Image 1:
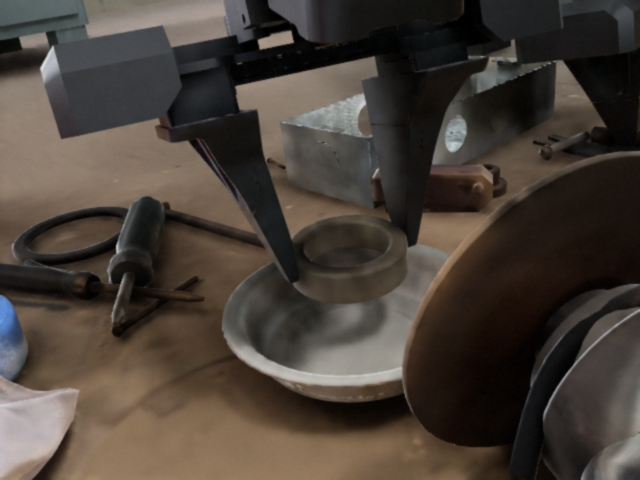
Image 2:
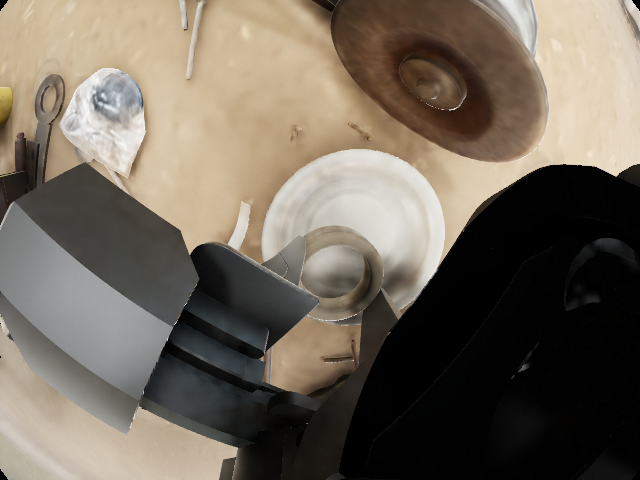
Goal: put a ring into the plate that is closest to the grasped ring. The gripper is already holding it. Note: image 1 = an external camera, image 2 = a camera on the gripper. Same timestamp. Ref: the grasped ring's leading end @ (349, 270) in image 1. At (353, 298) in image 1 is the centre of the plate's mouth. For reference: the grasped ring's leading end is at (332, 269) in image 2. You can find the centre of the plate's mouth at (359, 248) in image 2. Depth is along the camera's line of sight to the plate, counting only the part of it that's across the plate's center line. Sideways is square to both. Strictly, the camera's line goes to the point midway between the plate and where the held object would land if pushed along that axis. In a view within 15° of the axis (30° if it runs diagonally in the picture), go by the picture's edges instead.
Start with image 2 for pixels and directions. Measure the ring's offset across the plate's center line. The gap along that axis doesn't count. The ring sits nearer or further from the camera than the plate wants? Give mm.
Further, 4.0 mm.
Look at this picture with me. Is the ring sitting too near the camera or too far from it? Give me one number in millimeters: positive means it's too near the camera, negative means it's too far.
-4.0 mm
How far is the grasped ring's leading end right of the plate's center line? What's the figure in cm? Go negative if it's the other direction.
-1.77
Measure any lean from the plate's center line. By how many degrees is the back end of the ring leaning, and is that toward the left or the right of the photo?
4°, toward the right.
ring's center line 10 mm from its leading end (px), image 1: (347, 250)
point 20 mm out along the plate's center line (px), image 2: (368, 264)
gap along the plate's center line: 0.26 cm
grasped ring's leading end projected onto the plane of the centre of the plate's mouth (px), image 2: (331, 267)
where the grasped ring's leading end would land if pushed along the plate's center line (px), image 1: (349, 275)
